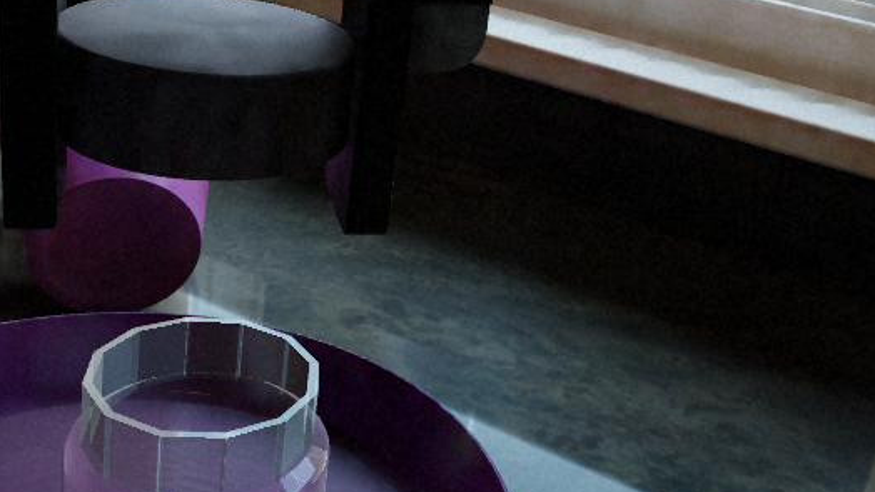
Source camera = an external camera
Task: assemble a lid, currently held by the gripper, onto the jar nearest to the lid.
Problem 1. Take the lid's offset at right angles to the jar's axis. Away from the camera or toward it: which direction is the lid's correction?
Toward the camera.

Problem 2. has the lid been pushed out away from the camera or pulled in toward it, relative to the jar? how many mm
pushed out away from the camera, 2.5 mm

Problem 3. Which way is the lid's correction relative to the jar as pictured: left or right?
Right

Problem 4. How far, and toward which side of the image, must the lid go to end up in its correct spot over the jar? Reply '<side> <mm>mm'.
right 2.4mm
